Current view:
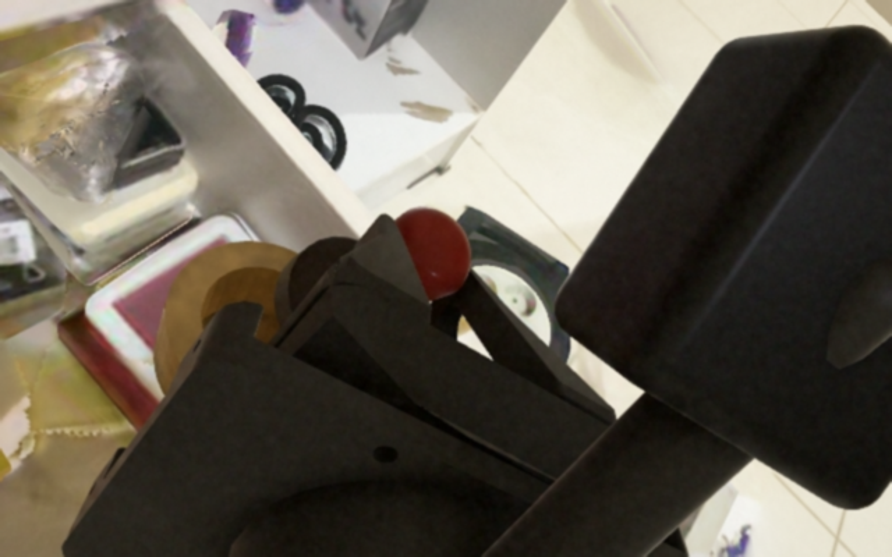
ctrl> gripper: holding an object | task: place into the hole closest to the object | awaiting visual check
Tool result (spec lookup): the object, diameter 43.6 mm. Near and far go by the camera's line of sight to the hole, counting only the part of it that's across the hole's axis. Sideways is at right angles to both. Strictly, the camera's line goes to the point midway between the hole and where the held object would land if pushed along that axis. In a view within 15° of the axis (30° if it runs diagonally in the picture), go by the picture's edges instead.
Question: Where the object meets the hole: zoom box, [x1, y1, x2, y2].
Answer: [60, 10, 580, 530]
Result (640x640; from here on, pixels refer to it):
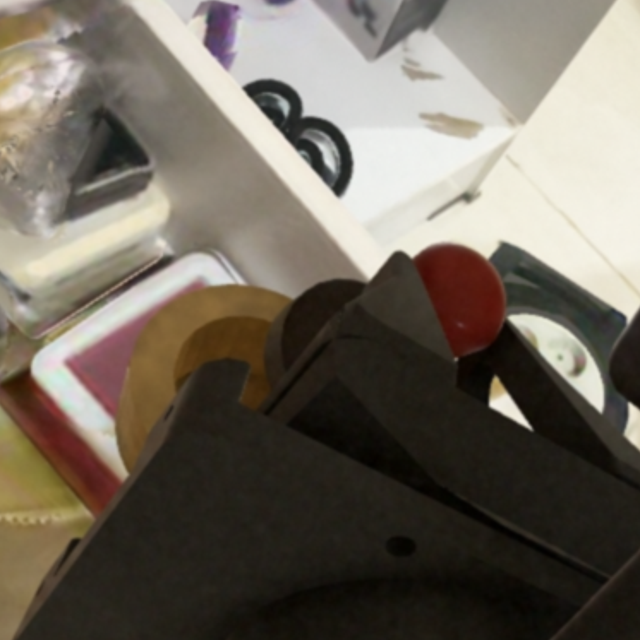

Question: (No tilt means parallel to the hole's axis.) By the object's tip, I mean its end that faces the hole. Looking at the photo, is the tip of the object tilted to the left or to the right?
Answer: To the left.

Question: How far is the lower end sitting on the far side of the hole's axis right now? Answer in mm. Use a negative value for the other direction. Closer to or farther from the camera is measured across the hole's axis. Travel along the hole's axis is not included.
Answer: -4

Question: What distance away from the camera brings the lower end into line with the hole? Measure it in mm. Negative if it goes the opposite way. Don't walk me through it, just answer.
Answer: 4

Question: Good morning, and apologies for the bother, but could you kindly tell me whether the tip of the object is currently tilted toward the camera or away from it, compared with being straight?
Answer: Away
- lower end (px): (334, 364)
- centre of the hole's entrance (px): (249, 378)
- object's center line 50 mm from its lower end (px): (426, 313)
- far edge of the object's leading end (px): (368, 309)
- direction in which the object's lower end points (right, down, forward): [-0.58, 0.28, 0.77]
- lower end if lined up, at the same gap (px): (281, 318)
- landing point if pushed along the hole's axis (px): (297, 419)
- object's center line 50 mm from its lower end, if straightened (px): (398, 272)
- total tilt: 14.1°
